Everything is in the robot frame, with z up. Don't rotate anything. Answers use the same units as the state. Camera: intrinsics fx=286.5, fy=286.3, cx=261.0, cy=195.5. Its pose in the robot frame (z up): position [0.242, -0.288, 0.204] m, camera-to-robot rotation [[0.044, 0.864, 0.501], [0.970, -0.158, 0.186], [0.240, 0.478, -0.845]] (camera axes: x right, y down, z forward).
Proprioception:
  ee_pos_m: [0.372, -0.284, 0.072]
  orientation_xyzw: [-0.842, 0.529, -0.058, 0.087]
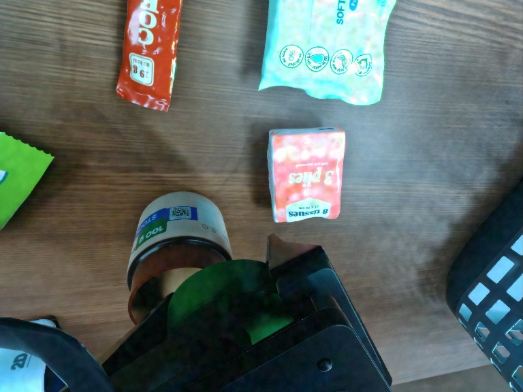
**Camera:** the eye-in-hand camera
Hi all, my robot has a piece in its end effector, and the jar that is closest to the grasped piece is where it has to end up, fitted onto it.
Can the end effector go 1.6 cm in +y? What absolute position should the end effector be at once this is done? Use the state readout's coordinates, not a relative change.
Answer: [0.372, -0.268, 0.072]
